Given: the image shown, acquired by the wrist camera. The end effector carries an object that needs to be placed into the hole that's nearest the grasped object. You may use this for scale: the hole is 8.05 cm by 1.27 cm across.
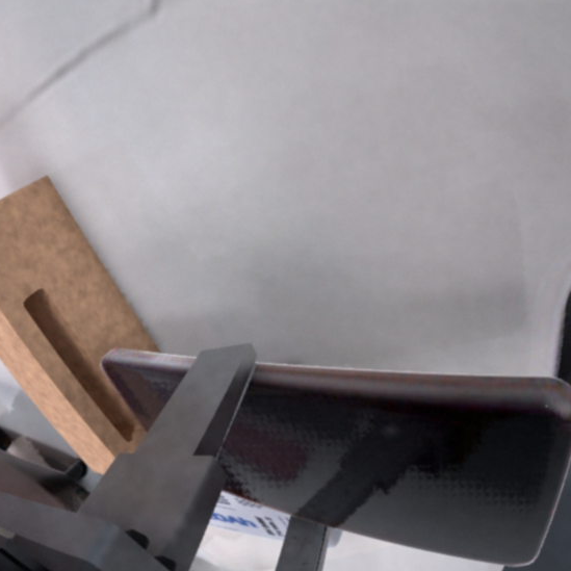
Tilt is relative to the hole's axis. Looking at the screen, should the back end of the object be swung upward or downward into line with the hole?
upward

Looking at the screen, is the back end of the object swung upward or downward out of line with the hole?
downward

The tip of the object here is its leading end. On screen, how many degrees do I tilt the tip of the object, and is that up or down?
10°, down

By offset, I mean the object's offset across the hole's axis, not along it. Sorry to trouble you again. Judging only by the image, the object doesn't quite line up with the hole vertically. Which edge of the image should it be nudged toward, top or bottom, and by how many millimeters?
Top, 21.8 mm

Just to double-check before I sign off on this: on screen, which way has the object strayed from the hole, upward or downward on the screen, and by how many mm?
Downward, 21.8 mm

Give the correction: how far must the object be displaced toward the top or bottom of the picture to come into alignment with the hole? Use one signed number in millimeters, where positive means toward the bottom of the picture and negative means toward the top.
-21.8 mm

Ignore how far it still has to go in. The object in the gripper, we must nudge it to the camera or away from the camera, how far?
To the camera, 26.8 mm.

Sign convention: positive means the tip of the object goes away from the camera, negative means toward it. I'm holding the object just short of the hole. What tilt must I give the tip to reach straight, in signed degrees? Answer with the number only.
-3
